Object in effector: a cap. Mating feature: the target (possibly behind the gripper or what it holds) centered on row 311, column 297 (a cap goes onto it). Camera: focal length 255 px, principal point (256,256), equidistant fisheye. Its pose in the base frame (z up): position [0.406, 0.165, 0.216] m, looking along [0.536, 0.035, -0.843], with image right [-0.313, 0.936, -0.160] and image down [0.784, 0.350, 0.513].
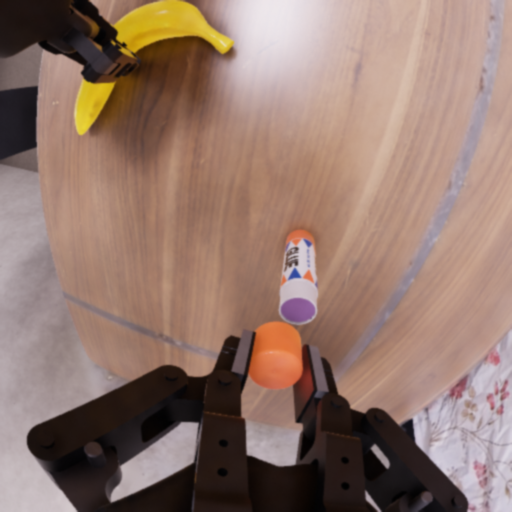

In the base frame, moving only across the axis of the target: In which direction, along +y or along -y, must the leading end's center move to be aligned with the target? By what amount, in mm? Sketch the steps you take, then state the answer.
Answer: Move right ≈ 11.2 mm, along [-0.34, 0.94, 0.00]
Move farther from the camera ≈ 3.0 mm, along [0.94, 0.34, 0.00]
y: 11.2 × 0.94 + 3.0 × 0.34 = 11.5 mm
So: 11.5 mm +y
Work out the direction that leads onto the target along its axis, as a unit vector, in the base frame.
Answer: [0.00, 0.00, -1.00]
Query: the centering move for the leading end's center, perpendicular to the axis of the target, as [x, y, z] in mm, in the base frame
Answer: [-1.0, 11.5, 0.0]
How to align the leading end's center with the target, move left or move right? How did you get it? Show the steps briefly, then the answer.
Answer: Leading end at (276,342), target at (297,311)
Gap along the axis ≈ 29.5 mm
Pushed straight on, it lands at (280,306)
Its miss has a component of 17.4 px left
Scale that way ≈ 1.56 px/mm
Offset = 17.4 / 1.56 = 11.2 mm
So: Right
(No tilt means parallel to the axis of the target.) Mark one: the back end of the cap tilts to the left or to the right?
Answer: right
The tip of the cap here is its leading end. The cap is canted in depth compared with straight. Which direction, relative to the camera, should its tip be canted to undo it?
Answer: Toward the camera
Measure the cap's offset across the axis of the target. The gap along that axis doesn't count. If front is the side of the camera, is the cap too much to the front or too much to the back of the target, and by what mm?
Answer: Too much to the front, 3.0 mm.
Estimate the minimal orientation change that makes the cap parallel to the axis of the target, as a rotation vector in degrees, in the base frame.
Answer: [-1, 15, 0]
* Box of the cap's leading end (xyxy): [251, 321, 300, 360]
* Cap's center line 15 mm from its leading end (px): (275,359)
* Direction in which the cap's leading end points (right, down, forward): [0.09, -0.29, 0.95]
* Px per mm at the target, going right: 1.5
